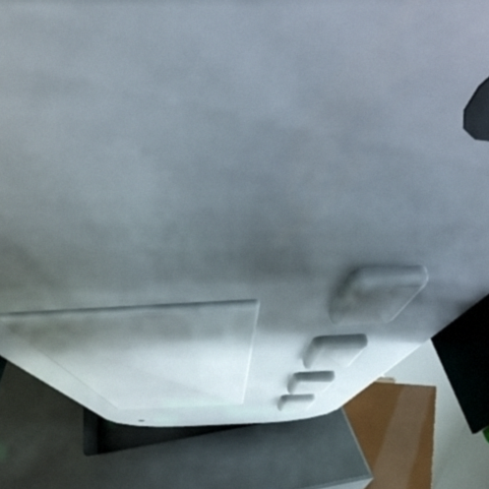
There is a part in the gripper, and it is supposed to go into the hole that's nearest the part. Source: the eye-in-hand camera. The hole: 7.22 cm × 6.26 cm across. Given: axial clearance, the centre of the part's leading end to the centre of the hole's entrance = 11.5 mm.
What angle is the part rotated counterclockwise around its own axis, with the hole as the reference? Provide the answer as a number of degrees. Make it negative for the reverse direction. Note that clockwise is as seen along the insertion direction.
-9
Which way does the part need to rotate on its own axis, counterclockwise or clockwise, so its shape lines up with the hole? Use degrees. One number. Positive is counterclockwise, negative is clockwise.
9
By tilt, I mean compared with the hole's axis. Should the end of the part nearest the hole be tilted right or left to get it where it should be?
left
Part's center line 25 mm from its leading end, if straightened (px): [216, 296]
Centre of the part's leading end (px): [217, 341]
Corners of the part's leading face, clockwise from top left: [159, 274], [267, 267], [285, 422], [158, 427]
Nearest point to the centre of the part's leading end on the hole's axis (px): [173, 344]
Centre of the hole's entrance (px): [176, 361]
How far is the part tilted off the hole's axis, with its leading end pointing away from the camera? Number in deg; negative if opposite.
16
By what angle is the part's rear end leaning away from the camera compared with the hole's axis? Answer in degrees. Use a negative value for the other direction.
-16
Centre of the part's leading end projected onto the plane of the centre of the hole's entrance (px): [217, 359]
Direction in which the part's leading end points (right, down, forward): [0.06, 0.40, 0.92]
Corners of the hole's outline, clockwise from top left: [83, 315], [247, 289], [291, 418], [82, 457]
